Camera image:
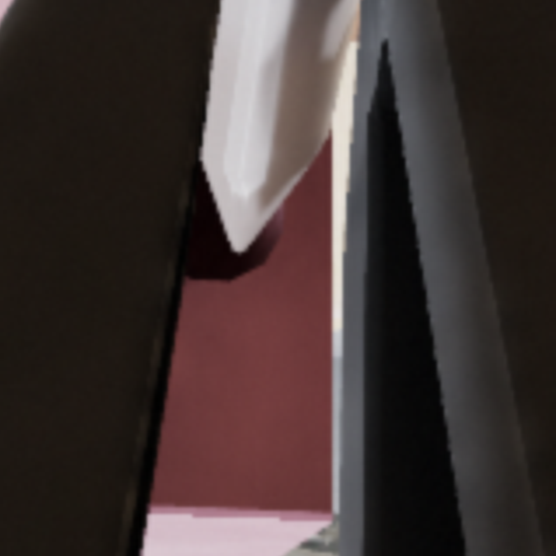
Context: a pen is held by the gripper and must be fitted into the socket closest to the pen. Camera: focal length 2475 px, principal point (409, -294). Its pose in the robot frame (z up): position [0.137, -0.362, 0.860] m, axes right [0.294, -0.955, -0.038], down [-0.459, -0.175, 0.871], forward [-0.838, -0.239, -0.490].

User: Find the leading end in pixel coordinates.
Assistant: (239, 245)
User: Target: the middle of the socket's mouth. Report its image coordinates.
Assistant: (211, 205)
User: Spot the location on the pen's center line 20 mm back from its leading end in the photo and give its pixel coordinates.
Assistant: (266, 82)
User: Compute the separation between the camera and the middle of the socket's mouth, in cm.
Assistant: 17.4 cm
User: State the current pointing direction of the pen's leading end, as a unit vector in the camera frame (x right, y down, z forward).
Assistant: [-0.13, 0.62, 0.77]
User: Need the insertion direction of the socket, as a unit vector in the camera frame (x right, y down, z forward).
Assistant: [-0.29, 0.46, 0.84]
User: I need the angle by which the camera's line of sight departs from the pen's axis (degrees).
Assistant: 27°
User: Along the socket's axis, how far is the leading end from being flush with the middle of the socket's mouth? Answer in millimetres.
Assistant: 15.1 mm
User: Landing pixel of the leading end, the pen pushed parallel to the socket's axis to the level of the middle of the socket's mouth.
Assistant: (186, 307)
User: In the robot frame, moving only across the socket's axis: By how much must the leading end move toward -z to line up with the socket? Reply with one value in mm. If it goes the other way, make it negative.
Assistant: +7.2
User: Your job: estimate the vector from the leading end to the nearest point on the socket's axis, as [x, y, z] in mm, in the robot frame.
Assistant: [0.0, -1.2, -7.2]
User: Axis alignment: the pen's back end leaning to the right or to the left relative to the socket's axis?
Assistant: Left
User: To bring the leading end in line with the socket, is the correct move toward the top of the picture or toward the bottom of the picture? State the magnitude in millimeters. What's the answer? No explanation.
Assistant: Up, 7.1 mm
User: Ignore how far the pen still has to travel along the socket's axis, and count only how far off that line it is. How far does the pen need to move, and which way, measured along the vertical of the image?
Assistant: 7.1 mm toward the top
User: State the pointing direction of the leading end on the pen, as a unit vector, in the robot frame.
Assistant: [-0.97, -0.17, 0.17]
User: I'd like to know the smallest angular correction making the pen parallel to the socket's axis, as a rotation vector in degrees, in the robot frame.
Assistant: [0, -10, -10]
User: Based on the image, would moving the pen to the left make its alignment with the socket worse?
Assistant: Yes
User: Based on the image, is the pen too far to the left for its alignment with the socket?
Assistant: Yes
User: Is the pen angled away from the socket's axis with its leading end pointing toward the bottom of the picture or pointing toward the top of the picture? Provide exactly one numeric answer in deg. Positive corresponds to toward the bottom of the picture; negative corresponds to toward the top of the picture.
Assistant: +10
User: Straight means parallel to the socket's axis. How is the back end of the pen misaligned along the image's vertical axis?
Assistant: Tilted up
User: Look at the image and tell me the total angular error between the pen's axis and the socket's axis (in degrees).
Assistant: 14°
